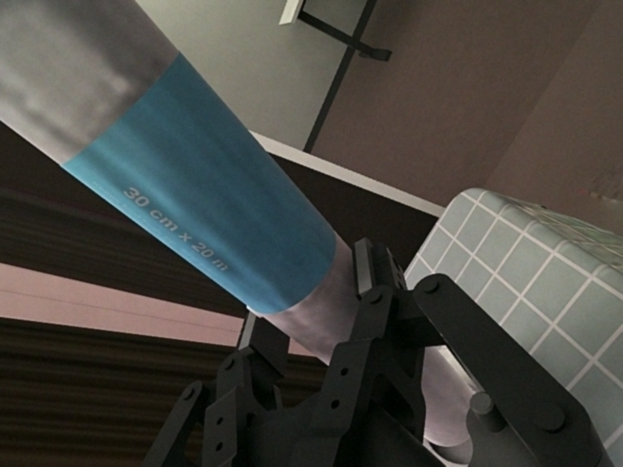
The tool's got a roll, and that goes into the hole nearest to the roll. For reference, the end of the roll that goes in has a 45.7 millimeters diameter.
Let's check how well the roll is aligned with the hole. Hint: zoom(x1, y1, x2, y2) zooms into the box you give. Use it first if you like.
zoom(290, 227, 530, 467)
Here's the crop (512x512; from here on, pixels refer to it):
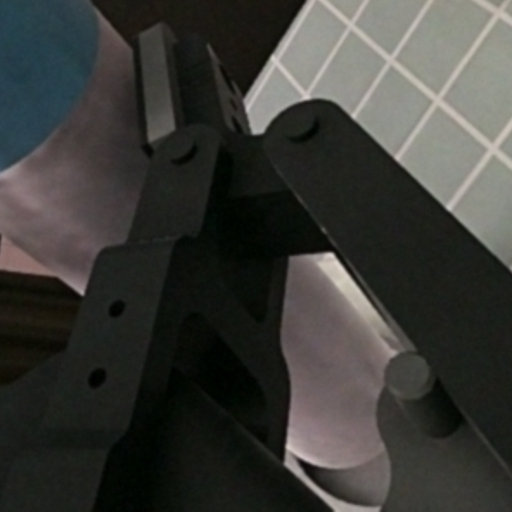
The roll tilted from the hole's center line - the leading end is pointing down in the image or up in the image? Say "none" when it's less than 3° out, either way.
none
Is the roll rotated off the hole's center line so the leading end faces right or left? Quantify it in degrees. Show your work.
Leading end at [332, 390]
50 mm back along its center line: [271, 333]
If it were straight, that would be at [292, 332]
The difference has a component of 21.8 px left
At about 3.55 px/mm, that's 21.8 / 3.55 = 6.1 mm
Its back end leans asin(6.1 / 50) = 7° that way, so its leading end points right
Answer: right, 7°
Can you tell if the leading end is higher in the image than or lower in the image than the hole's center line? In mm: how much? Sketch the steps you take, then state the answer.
Leading end at [332, 390], hole at [360, 418]
Gap along the axis ≈ 16.3 mm
Pushed straight in, it lands at [343, 407]
Its miss has a component of 13.5 px up in the image
Scale that way ≈ 3.3 px/mm
Offset = 13.5 / 3.3 = 4.1 mm
Answer: higher, 4.1 mm
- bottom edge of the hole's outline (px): [382, 506]
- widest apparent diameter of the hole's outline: 175 px
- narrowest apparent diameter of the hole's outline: 155 px
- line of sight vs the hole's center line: 18°
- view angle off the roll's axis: 25°
